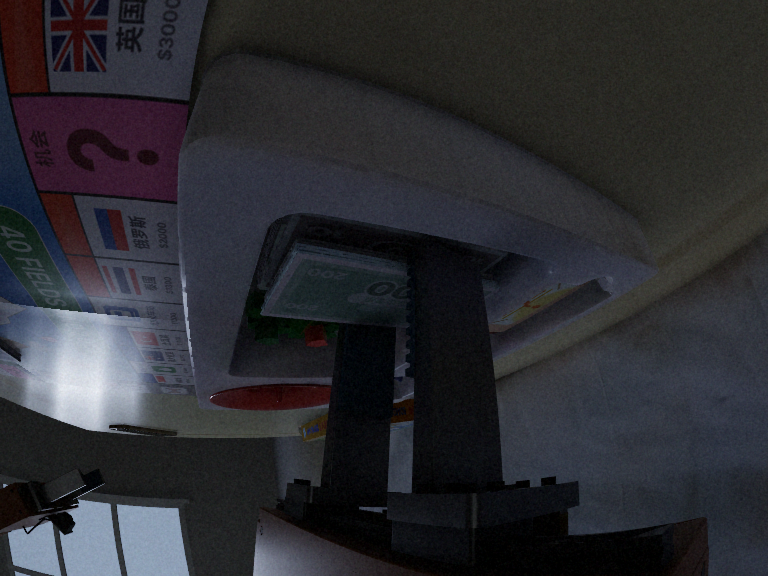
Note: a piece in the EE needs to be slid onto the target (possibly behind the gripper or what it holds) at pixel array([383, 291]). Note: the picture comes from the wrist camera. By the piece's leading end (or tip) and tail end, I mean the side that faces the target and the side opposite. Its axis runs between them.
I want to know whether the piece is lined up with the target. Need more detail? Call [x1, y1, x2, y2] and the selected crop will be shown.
[170, 50, 580, 460]
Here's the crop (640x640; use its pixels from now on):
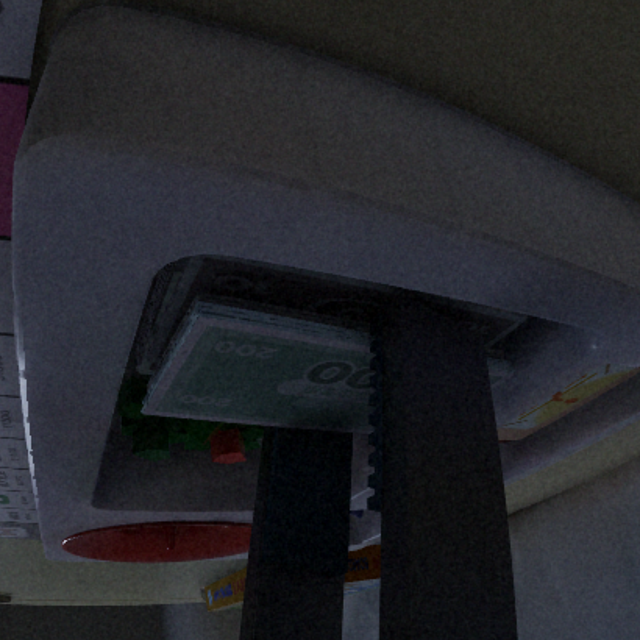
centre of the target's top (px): x=333, y=376
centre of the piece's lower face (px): x=336, y=381
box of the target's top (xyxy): [144, 300, 507, 420]
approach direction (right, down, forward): [-0.15, -0.88, 0.44]
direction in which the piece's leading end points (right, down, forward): [-0.16, -0.88, 0.46]
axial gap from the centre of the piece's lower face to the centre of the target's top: 2.9 mm
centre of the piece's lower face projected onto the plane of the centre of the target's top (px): x=334, y=370
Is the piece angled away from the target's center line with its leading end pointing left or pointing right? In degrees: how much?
0°
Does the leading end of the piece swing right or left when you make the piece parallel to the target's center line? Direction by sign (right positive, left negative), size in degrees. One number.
0
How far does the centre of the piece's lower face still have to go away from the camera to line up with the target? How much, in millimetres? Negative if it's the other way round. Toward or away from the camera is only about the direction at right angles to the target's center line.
3.4
